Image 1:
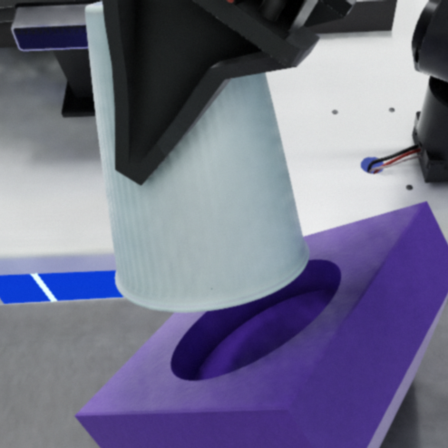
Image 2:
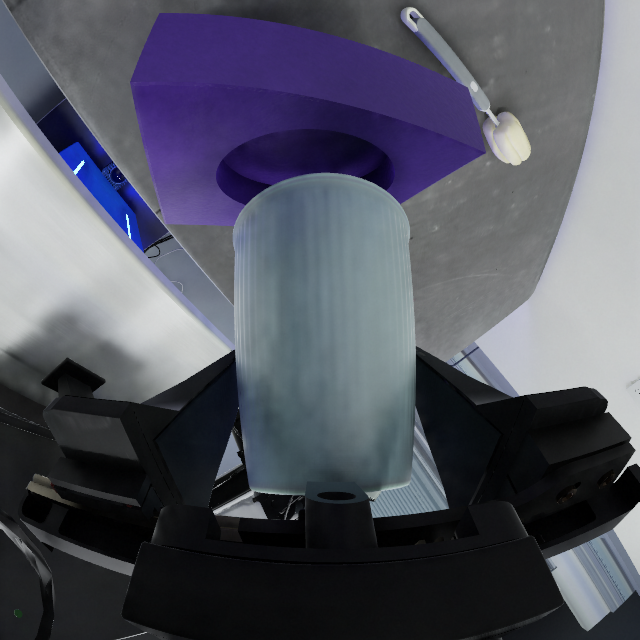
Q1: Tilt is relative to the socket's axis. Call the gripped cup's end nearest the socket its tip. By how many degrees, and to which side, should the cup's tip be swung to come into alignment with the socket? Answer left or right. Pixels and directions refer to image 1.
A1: 21 degrees, right
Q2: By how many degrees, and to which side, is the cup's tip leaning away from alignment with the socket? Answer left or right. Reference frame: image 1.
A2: 21 degrees, left
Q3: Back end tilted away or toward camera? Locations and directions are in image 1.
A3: toward
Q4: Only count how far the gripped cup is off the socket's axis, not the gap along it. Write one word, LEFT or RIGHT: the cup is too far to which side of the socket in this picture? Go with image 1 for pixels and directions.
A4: LEFT
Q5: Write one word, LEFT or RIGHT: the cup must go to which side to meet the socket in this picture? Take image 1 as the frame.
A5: RIGHT
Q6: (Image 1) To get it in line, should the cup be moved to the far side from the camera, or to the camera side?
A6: To the far side from the camera, 6.9 mm.
